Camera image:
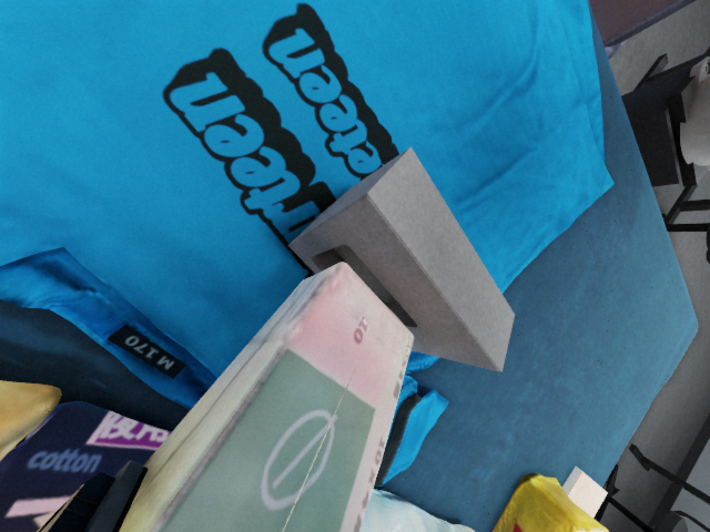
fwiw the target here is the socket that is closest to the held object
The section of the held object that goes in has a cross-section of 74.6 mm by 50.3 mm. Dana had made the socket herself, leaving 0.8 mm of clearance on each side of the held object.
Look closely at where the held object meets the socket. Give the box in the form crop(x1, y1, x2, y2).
crop(180, 152, 560, 532)
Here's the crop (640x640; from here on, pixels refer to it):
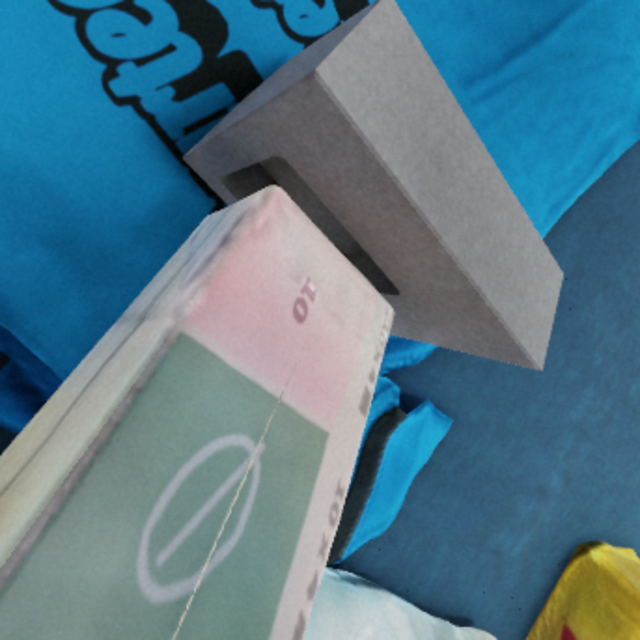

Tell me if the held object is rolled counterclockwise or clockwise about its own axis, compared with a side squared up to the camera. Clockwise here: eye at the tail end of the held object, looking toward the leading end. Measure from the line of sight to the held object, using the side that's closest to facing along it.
clockwise

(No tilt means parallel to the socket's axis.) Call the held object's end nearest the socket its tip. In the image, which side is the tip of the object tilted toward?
Left

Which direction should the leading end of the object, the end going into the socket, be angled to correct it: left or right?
right

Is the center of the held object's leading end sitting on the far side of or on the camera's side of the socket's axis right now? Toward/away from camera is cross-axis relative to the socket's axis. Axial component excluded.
far side

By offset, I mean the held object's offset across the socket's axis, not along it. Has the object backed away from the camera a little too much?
Yes

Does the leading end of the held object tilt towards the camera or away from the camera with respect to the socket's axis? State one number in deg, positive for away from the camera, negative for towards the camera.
12

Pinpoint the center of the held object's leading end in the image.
(300, 259)

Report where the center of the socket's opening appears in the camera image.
(305, 234)

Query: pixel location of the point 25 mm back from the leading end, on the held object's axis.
(273, 310)

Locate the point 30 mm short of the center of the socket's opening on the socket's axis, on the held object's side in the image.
(264, 294)

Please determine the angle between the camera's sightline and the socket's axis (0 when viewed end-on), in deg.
66

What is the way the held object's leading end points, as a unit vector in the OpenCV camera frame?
[0.41, -0.64, 0.65]

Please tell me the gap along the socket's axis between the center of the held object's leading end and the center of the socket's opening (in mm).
8.3

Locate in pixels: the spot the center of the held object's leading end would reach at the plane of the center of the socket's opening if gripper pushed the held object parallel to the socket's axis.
(310, 243)
